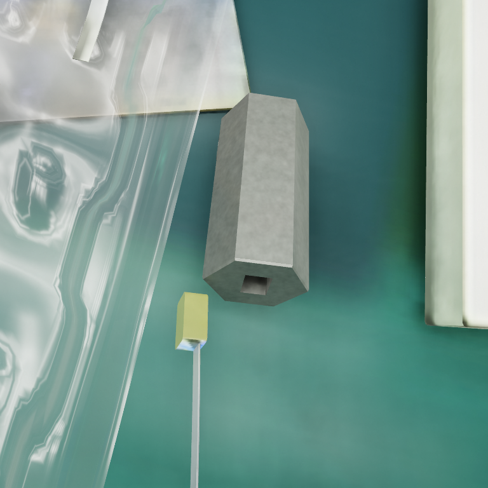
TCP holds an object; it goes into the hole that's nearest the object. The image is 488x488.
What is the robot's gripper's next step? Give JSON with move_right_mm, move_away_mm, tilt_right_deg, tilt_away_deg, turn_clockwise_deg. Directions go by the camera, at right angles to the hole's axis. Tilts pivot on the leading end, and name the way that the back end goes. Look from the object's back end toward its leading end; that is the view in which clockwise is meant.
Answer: {"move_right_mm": 14.5, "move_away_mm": -3.4, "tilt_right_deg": -5, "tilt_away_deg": -1, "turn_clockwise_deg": -11}
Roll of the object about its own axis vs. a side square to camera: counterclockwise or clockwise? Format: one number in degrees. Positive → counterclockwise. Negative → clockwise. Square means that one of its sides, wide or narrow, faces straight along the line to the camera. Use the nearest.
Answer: -12.4
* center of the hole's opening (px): (255, 285)
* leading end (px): (192, 298)
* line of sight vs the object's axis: 66.9°
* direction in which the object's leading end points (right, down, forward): [-0.01, -0.87, 0.49]
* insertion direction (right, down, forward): [0.07, -0.86, 0.51]
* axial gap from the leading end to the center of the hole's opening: 3.3 mm
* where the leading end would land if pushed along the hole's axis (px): (194, 286)
